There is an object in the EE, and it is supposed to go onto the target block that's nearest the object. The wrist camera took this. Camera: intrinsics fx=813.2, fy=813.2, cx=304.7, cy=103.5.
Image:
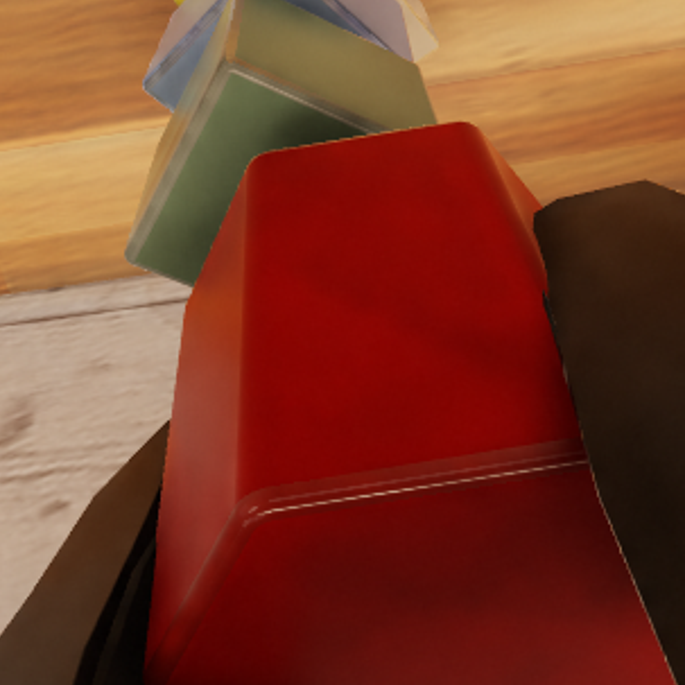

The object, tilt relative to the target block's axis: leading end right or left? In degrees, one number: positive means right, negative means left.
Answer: -2.4

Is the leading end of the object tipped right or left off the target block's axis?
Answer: left

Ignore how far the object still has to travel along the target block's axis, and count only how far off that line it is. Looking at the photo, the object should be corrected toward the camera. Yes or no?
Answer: Yes

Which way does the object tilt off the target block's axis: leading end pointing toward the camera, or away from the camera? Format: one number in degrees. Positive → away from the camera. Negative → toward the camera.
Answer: -2.8

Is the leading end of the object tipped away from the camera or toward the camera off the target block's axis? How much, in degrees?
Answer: toward, 2.8°

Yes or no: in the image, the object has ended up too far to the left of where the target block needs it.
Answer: No

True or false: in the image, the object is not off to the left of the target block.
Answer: True
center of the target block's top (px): x=284, y=215
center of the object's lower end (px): x=379, y=278
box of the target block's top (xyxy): [117, 54, 459, 350]
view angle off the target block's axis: 32.2°
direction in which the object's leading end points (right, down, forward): [-0.07, -0.45, 0.89]
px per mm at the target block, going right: 8.7
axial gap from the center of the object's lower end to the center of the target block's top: 6.6 mm
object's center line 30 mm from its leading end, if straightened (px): x=420, y=517
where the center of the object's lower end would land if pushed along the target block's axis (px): x=373, y=244
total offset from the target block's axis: 11.2 mm
